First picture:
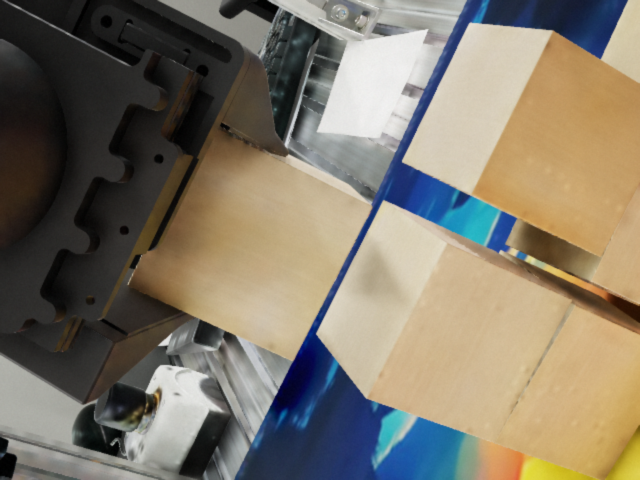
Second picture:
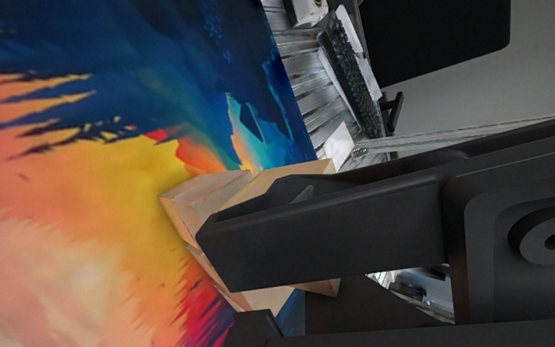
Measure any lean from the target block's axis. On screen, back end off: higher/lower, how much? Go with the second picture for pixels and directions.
Higher, 9.9°
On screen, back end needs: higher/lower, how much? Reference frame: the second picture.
Lower, 9.9°
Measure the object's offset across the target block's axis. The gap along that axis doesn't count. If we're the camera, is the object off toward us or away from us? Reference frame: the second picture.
away from us
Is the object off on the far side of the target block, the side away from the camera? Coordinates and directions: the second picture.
Yes
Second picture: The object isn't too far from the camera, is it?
Yes, it is.
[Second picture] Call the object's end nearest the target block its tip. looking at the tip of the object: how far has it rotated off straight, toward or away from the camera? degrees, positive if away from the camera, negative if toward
-10.1°
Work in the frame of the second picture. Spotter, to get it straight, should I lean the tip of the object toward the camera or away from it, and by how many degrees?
Away from the camera, 10.1°
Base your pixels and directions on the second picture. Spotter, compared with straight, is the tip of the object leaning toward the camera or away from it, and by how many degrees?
Toward the camera, 10.1°
